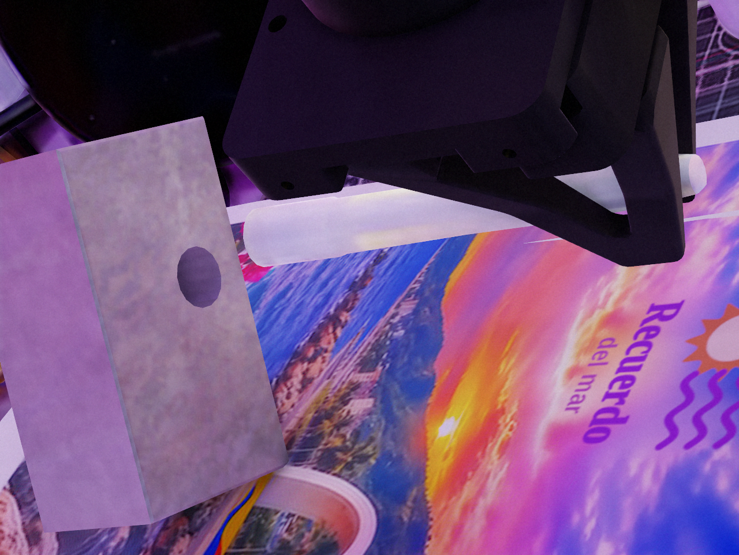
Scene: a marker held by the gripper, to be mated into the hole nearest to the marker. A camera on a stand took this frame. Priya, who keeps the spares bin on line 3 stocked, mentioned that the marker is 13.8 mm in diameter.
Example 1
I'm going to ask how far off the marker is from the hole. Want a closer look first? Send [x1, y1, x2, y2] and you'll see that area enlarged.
[40, 40, 420, 420]
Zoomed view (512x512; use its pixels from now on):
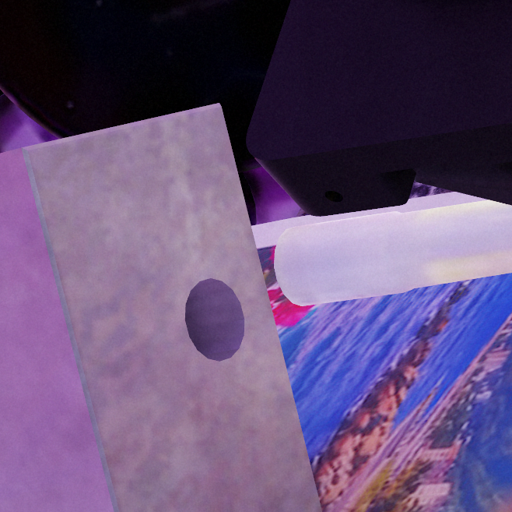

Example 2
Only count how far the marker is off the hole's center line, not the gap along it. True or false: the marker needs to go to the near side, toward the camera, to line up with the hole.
False

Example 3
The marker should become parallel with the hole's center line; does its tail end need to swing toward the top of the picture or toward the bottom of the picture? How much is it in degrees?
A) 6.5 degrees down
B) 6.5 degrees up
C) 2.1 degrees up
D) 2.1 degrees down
C

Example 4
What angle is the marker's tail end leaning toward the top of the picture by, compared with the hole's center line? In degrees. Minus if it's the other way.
-2.1

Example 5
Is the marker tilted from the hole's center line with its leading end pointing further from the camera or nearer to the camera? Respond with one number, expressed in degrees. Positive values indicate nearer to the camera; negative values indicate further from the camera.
7.1

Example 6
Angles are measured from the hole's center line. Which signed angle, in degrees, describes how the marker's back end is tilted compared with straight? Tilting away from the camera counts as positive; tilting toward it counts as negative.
+7.1°

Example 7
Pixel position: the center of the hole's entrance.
(215, 319)

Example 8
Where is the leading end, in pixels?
(292, 267)

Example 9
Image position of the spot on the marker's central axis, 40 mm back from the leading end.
(485, 237)

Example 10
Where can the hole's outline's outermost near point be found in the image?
(185, 325)

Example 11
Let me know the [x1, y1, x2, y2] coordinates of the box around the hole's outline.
[185, 278, 244, 361]

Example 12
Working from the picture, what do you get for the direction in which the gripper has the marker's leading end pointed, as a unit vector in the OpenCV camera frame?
[-0.83, 0.11, 0.55]

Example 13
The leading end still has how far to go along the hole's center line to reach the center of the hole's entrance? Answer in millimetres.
22 mm

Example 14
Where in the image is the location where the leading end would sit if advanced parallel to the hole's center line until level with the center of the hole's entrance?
(203, 285)
